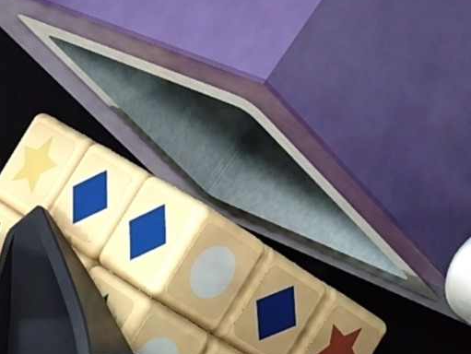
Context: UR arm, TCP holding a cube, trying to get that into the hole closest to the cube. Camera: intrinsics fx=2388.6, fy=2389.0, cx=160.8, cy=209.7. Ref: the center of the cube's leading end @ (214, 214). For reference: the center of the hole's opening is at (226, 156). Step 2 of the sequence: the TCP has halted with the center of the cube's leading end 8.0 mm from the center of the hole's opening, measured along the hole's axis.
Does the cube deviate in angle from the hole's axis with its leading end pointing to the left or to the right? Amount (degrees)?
3 degrees left
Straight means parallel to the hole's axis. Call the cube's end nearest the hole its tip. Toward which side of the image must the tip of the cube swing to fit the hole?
Right
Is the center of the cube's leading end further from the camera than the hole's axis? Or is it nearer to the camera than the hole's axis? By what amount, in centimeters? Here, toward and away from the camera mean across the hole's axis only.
1.29 cm further
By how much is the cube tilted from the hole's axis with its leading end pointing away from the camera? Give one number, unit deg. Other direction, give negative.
-9
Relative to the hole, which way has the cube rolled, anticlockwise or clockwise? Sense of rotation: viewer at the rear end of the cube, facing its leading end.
anticlockwise
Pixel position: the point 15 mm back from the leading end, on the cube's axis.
(174, 280)
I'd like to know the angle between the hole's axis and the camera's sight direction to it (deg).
78
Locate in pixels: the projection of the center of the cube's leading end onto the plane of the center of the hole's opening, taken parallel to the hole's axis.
(237, 180)
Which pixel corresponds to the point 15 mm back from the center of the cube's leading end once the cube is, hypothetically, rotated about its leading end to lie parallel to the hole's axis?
(171, 277)
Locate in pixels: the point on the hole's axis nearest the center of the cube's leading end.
(203, 191)
